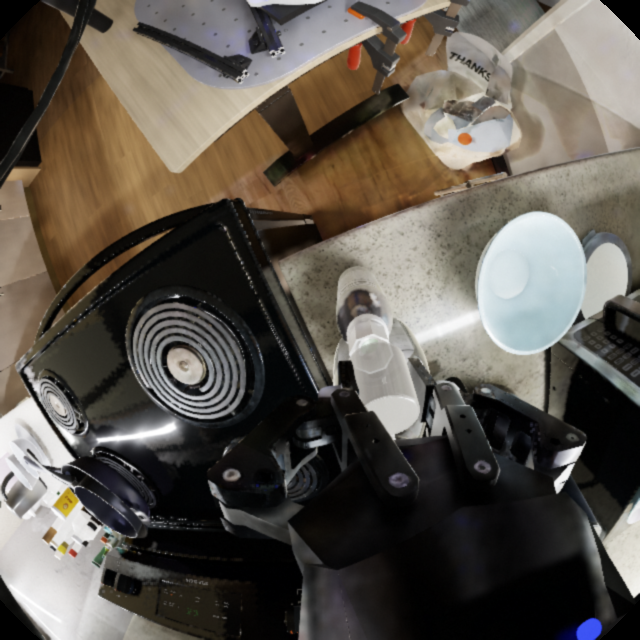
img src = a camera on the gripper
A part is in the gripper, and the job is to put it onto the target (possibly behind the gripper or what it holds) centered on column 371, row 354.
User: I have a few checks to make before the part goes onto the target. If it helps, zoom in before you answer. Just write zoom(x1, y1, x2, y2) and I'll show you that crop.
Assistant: zoom(310, 330, 460, 480)
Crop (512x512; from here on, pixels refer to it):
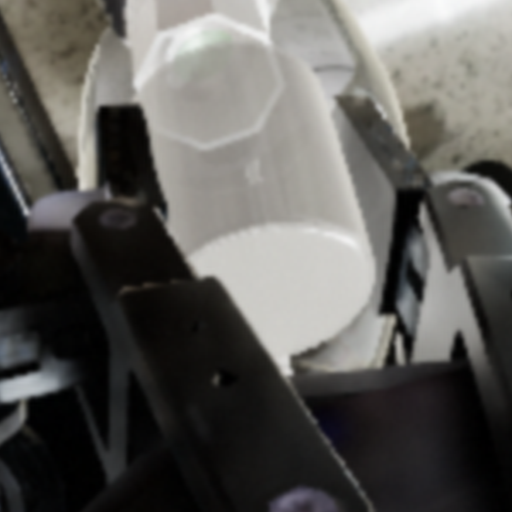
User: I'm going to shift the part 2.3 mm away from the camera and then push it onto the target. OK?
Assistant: Not yet. Tilt the part's tail end 12.5° towards the camera, pivoting on its leading end. Then make that move, and push it straight on.
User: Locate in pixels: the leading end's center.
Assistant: (226, 122)
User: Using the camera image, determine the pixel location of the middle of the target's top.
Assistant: (209, 83)
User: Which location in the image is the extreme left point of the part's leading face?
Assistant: (128, 143)
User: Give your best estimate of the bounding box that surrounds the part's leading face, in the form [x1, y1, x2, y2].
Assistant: [126, 40, 323, 194]
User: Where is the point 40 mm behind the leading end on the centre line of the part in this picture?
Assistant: (266, 295)
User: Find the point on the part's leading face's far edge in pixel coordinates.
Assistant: (239, 191)
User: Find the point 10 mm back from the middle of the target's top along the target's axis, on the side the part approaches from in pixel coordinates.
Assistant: (214, 107)
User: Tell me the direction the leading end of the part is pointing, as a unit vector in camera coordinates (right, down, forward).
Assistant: [0.00, -0.52, 0.85]
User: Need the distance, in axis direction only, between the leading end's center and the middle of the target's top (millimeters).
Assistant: 20.8 mm
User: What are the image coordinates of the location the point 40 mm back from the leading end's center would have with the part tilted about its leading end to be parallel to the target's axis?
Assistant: (253, 255)
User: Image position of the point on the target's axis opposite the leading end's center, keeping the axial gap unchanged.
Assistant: (219, 135)
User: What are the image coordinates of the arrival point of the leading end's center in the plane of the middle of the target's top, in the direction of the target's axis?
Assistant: (215, 71)
